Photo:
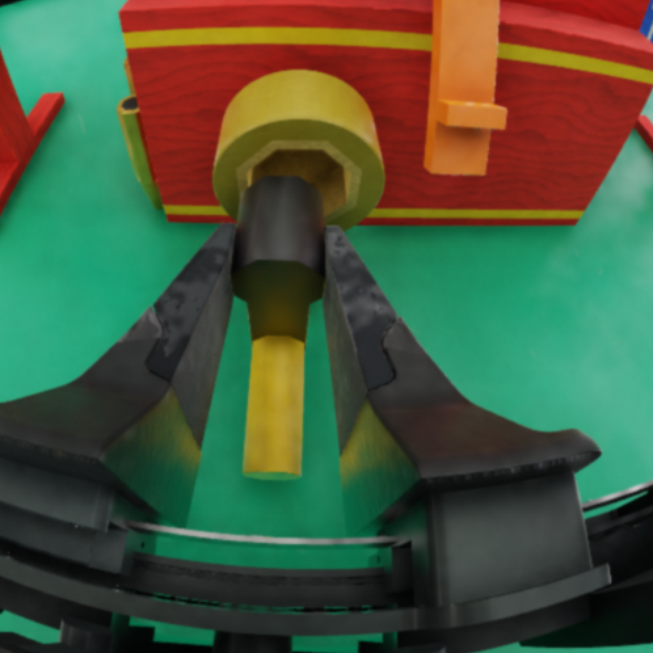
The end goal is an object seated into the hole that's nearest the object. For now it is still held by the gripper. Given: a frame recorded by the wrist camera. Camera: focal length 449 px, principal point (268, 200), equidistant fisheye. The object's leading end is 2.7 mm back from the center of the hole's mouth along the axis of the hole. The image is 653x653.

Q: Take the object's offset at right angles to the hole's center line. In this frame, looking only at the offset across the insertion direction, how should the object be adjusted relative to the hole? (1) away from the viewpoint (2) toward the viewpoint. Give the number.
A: 2
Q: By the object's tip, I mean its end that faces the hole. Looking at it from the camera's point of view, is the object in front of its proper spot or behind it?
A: behind
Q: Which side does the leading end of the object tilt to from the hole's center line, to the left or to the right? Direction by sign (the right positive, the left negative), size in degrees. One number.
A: 0.8
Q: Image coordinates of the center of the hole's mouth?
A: (298, 188)
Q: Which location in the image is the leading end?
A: (282, 204)
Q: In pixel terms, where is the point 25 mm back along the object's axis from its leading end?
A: (278, 280)
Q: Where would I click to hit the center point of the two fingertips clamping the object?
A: (280, 239)
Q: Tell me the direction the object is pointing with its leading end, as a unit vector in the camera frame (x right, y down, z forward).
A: [0.05, -0.72, 0.69]
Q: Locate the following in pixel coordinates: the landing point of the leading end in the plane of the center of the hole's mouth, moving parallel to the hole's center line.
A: (282, 197)
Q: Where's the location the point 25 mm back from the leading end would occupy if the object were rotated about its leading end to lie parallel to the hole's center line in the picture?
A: (279, 281)
